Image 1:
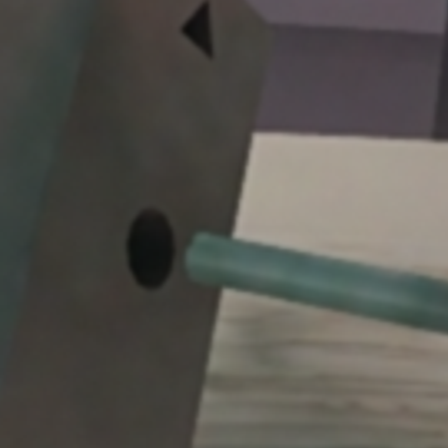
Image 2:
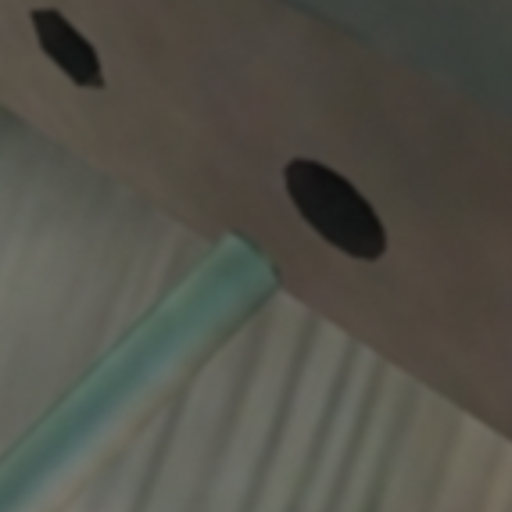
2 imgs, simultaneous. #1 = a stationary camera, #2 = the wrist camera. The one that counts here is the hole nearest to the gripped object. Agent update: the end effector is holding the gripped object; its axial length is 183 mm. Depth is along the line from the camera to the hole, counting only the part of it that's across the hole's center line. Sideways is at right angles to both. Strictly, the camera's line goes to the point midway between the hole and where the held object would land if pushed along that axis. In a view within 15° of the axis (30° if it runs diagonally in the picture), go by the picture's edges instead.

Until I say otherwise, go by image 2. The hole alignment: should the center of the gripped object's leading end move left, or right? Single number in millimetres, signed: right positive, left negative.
1.9
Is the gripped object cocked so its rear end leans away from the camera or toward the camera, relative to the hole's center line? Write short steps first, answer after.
If it were straight, the gripped object would be seen about 67° from end-on
It's seen about 80° from end-on
Its rear end leans 80 - 67 = 13° away from the camera, so its leading end points toward the camera
So: Away
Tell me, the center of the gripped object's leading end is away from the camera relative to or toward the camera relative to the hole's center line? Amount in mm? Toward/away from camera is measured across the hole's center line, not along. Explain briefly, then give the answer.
Image 2: leading end at (259, 253), hole at (334, 209)
Image 1: leading end at (193, 256), hole at (151, 248)
Let g be the gap along the axis, d the offset away from image 2's camera, and s the offset to the right in image 2
s ≈ -1.9 mm
In image 2 it looks 6.8 mm out along the axis: 0.9 g + 0.44 d = 6.8
In image 1 it looks 0.9 mm across the axis (down is positive): 0.76 d - 0.65 s = 0.9
Solving: g = 7.8 mm, d = -0.4 mm
So: Toward, 0.4 mm
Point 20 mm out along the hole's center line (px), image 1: (282, 249)
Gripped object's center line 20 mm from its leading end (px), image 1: (338, 285)
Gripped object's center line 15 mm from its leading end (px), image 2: (123, 391)
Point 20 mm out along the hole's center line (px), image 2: (171, 380)
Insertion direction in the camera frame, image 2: [0.64, -0.56, 0.53]
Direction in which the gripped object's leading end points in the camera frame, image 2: [0.69, -0.64, 0.33]
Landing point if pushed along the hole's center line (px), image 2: (319, 192)
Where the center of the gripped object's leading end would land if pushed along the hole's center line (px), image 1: (144, 256)
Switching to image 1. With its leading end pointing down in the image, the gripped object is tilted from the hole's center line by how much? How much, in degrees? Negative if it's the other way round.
-10
